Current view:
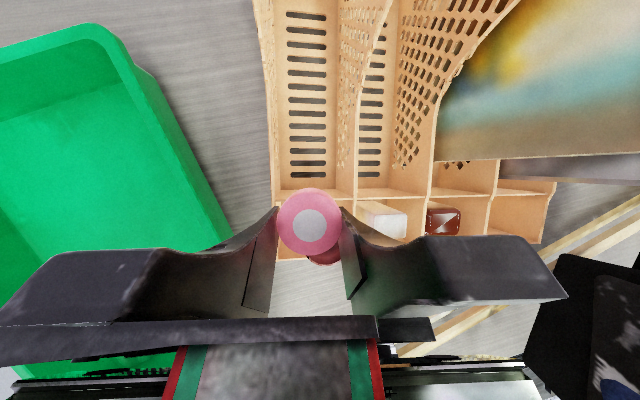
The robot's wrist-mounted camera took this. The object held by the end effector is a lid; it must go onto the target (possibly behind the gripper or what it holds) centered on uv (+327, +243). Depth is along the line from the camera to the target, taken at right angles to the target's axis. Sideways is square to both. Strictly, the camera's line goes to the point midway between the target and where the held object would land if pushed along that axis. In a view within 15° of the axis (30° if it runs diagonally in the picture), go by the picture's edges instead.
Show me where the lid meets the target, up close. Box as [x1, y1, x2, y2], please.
[240, 110, 420, 290]
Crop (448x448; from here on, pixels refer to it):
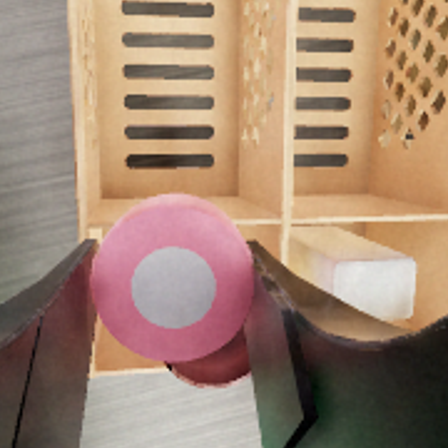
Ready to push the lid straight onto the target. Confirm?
Not yet. Tilt the lid's back end 6° right and 2° away from the camera, pivoting on its leading end. Move the lid 4.0 mm right and 29.6 mm away from the camera. Then guide it straight on.
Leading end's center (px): (175, 264)
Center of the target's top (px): (217, 332)
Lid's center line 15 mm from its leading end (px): (174, 277)
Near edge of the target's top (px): (194, 278)
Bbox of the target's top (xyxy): [156, 274, 275, 388]
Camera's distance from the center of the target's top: 16.2 cm
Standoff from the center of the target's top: 6.8 mm
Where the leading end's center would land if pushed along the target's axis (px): (173, 259)
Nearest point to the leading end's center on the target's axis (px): (220, 340)
